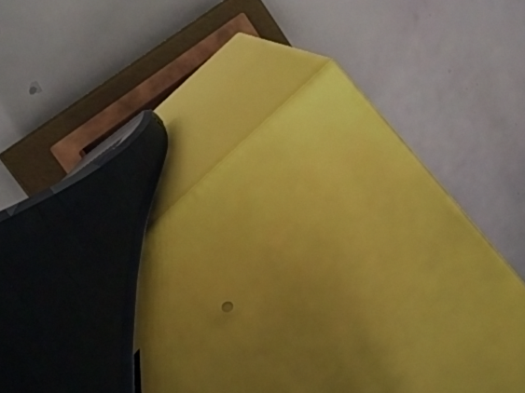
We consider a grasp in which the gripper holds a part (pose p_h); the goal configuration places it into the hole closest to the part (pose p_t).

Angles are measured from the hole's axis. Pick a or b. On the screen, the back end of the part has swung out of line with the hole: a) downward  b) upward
a

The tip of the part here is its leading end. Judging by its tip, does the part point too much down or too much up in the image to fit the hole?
up

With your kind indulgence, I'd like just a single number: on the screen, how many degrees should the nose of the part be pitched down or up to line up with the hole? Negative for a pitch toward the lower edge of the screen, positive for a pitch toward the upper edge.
-9°

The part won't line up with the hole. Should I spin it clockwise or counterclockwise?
Spin it 8° clockwise.

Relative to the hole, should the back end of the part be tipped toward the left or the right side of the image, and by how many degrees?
Toward the right side, 6 degrees

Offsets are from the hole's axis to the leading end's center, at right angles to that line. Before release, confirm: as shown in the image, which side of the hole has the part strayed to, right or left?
Left

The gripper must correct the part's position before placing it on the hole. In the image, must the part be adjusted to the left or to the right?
To the right
